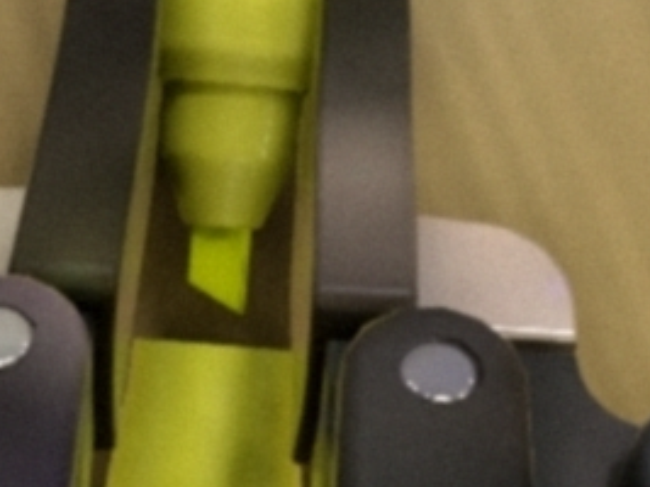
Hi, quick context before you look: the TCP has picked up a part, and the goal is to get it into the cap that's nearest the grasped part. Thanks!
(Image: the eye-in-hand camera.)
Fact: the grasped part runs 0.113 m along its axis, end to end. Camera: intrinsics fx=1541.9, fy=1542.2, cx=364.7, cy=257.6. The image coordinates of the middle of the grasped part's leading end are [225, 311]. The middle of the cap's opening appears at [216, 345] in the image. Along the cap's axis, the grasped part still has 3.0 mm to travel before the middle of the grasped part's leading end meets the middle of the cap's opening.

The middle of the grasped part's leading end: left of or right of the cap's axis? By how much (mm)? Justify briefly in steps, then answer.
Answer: Leading end at [225, 311], cap at [216, 345]
Gap along the axis ≈ 3.0 mm
Pushed straight in, it lands at [222, 345]
Its miss has a component of 5.6 px right
Scale that way ≈ 11.36 px/mm
Offset = 5.6 / 11.36 = 0.5 mm
Final answer: 0.5 mm right

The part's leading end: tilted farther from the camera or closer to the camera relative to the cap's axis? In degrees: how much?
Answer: 8° farther

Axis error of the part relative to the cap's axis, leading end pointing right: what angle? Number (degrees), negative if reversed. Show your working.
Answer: Leading end at [225, 311]
20 mm back along its center line: [244, 82]
If it were straight, that would be at [245, 86]
The difference has a component of 0.9 px left
At about 11.47 px/mm, that's 0.9 / 11.47 = 0.1 mm
Its back end leans asin(0.1 / 20) = 0° that way
Final answer: 0
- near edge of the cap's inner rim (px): [216, 345]
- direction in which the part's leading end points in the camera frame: [-0.09, 0.99, 0.06]
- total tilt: 8°
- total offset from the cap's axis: 3.4 mm
